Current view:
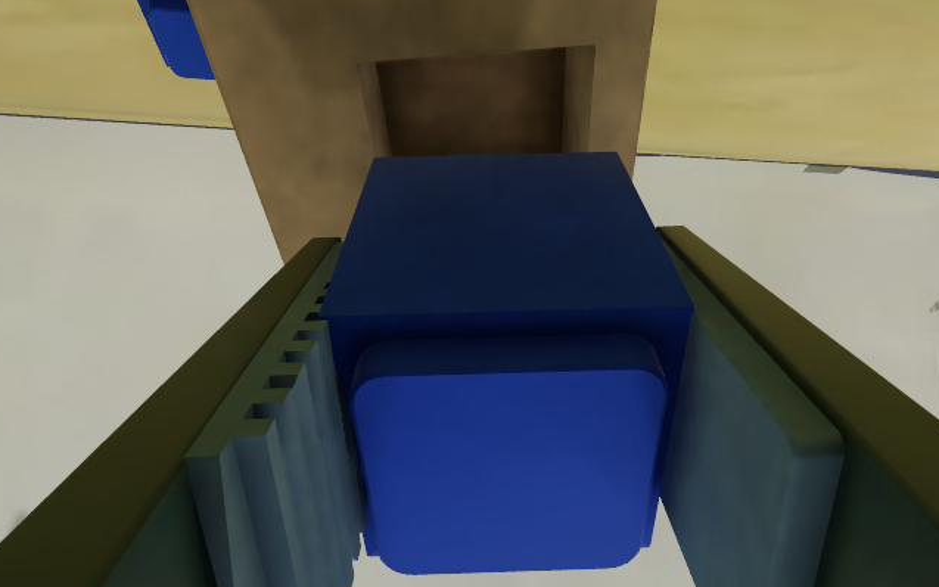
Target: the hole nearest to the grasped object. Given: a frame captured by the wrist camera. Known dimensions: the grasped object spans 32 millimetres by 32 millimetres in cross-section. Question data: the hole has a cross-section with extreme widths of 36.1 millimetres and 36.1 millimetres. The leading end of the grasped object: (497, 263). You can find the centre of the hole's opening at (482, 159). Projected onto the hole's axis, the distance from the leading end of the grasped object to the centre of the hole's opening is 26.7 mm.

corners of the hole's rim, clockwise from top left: (355, 63), (595, 44), (581, 234), (393, 250)
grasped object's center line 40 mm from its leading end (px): (508, 459)
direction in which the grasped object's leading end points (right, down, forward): [-0.03, -0.59, 0.80]
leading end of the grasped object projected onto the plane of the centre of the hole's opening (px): (483, 159)
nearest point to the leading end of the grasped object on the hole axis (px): (496, 263)
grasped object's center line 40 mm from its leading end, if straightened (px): (530, 513)
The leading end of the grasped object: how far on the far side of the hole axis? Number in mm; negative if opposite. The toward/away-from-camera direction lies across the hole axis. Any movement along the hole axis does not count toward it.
+0.1
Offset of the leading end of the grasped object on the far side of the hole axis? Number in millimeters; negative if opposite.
+0.1
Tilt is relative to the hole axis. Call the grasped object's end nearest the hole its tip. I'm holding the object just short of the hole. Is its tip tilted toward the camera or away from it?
Away from the camera.
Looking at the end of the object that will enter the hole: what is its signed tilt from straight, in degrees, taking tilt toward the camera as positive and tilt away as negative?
-13°
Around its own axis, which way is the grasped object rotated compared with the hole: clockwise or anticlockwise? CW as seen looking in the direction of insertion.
clockwise
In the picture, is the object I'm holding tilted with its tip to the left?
No
